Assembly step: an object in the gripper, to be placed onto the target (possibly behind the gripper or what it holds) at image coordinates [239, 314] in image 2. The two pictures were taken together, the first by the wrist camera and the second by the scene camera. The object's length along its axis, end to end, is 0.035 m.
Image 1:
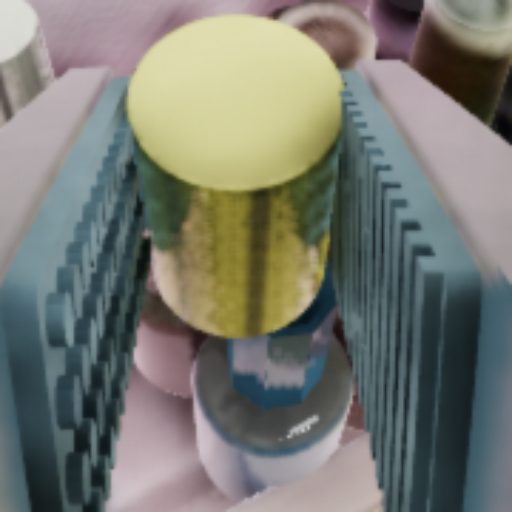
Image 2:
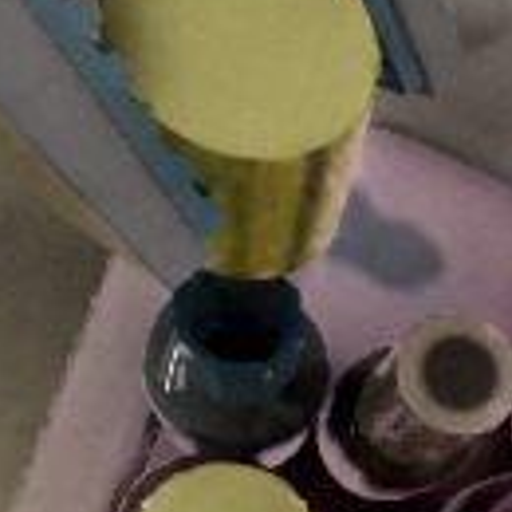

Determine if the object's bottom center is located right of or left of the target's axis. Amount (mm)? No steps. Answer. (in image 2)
0 mm
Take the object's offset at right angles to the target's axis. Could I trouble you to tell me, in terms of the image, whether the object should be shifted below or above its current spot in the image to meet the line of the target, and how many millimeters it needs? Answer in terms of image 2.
Below, 9 mm
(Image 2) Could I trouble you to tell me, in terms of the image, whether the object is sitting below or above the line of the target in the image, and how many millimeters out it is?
Above, 9 mm
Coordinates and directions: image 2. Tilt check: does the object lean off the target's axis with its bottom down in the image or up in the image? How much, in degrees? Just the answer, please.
1° down
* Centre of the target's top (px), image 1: (283, 287)
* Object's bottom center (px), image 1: (238, 259)
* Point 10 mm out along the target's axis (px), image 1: (287, 256)
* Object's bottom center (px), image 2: (243, 186)
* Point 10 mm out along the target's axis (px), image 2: (239, 296)
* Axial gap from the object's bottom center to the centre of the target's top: 22 mm
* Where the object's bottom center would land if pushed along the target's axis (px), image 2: (242, 243)
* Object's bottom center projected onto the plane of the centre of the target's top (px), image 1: (237, 329)
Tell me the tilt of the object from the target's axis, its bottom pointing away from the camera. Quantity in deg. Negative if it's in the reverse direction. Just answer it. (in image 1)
+1
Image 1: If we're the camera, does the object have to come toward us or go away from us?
away from us
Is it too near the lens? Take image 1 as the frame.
Yes
